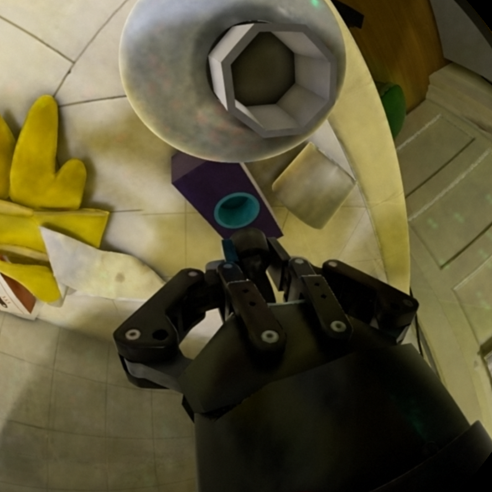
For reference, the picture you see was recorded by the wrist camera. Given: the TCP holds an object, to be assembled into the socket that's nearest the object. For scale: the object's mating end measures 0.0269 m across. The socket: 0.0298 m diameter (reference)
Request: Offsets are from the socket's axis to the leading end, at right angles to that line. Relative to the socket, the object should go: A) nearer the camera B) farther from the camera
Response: A

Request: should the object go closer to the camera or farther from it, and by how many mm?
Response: closer to the camera, 5.0 mm

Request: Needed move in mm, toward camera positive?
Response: 5.0 mm

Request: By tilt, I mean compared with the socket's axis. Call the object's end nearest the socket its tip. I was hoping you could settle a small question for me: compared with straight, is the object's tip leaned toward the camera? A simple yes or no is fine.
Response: No
